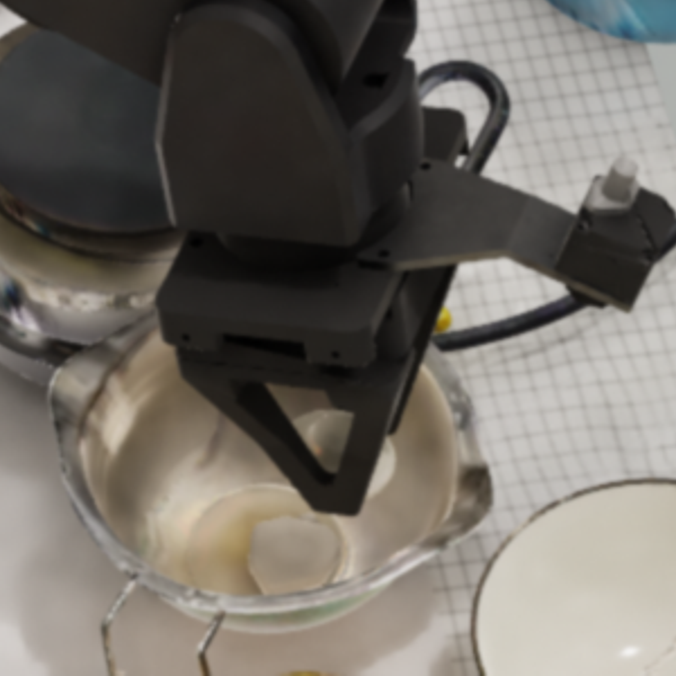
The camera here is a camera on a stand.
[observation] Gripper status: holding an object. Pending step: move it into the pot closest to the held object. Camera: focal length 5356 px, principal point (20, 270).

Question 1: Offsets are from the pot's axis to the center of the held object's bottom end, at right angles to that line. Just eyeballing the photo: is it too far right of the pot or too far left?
It's too far right.
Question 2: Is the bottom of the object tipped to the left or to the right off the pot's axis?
Left
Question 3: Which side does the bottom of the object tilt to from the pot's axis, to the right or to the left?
Left
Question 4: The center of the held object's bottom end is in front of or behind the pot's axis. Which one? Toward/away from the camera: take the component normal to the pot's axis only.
In front
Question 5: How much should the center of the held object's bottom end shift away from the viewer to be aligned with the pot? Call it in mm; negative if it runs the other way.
+11.7
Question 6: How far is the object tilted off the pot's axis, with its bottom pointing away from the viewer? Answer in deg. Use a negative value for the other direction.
-6.2
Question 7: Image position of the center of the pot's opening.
(268, 443)
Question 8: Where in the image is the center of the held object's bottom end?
(334, 464)
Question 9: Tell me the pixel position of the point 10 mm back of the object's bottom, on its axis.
(338, 442)
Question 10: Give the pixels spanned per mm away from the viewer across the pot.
2.6
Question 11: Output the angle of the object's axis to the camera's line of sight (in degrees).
44.2
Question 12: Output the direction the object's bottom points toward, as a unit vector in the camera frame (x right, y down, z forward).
[-0.09, 0.71, 0.70]
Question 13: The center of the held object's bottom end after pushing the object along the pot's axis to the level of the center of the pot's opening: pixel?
(334, 472)
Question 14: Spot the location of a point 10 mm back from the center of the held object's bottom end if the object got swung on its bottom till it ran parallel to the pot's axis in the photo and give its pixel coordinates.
(334, 444)
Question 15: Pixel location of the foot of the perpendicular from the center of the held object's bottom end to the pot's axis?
(268, 435)
